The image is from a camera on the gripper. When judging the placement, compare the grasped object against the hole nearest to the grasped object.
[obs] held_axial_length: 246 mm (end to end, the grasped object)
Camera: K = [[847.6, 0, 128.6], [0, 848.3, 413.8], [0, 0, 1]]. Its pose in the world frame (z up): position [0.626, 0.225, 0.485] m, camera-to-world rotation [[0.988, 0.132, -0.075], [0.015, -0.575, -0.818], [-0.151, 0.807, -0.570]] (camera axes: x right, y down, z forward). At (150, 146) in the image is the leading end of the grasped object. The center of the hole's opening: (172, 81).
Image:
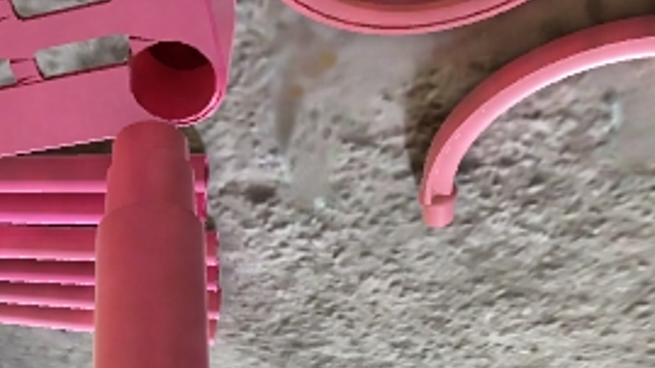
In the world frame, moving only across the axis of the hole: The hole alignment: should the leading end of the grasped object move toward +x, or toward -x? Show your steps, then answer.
Move to the right ≈ 1.9 mm, along [0.99, -0.14, 0.00]
Move further from the camera ≈ -7.2 mm, along [-0.14, -0.99, 0.00]
x: 1.9 × 0.99 + -7.2 × -0.14 = 2.9 mm
Answer: +x
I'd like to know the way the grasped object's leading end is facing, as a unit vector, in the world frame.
[-0.14, 0.23, -0.96]
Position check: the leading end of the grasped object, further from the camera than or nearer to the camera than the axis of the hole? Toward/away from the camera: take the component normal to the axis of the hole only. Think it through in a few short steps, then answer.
Leading end at (150, 146), hole at (172, 81)
Gap along the axis ≈ 16.3 mm
Pushed straight in, it lands at (159, 105)
Its miss has a component of 25.8 px further from the camera
Scale that way ≈ 3.59 px/mm
Offset = 25.8 / 3.59 = 7.2 mm
Answer: Further
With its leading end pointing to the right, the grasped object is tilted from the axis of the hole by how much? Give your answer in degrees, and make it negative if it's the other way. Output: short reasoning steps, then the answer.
Leading end at (150, 146)
50 mm back along its center line: (151, 333)
If it were straight, that would be at (117, 299)
The difference has a component of 41.4 px to the right
At about 4.76 px/mm, that's 41.4 / 4.76 = 8.7 mm
Its back end leans asin(8.7 / 50) = 10° that way, so its leading end points to the left
Answer: -10
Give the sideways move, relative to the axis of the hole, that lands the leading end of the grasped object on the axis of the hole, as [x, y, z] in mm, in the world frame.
[2.9, 6.8, 0.0]
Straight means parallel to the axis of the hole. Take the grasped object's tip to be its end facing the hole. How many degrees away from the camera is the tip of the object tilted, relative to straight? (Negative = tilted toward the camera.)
-12°
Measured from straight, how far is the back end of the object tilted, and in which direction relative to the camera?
12°, away from the camera
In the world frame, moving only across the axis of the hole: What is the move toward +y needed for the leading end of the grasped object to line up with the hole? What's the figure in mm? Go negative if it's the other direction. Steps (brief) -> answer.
Move to the right ≈ 1.9 mm, along [0.99, -0.14, 0.00]
Move further from the camera ≈ -7.2 mm, along [-0.14, -0.99, 0.00]
y: 1.9 × -0.14 + -7.2 × -0.99 = 6.9 mm
Answer: 6.9
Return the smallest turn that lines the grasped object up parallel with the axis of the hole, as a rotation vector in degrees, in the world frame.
[-13, -8, 0]
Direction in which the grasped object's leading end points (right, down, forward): [0.01, -0.93, 0.37]
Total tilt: 16°
